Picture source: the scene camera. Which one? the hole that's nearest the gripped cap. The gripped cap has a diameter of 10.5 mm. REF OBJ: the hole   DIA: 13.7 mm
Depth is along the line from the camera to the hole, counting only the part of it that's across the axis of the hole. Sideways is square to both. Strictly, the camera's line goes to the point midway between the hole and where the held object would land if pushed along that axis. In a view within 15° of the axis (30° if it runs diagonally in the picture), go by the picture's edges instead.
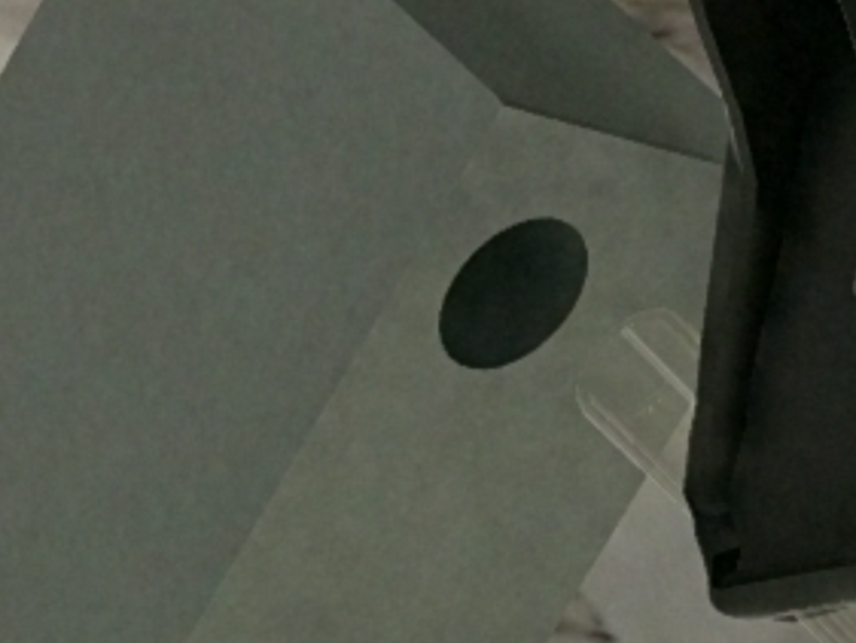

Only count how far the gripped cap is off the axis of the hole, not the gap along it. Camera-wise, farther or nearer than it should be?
Farther
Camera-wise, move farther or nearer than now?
Nearer
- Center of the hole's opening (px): [513, 294]
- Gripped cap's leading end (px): [633, 364]
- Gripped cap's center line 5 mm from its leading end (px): [670, 402]
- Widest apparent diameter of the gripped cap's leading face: 139 px
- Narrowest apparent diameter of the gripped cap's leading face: 84 px
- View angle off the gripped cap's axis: 52°
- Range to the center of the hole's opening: 60.1 cm
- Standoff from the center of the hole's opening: 0.0091 m
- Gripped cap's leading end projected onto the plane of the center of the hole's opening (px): [565, 301]
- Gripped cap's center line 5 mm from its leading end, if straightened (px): [670, 400]
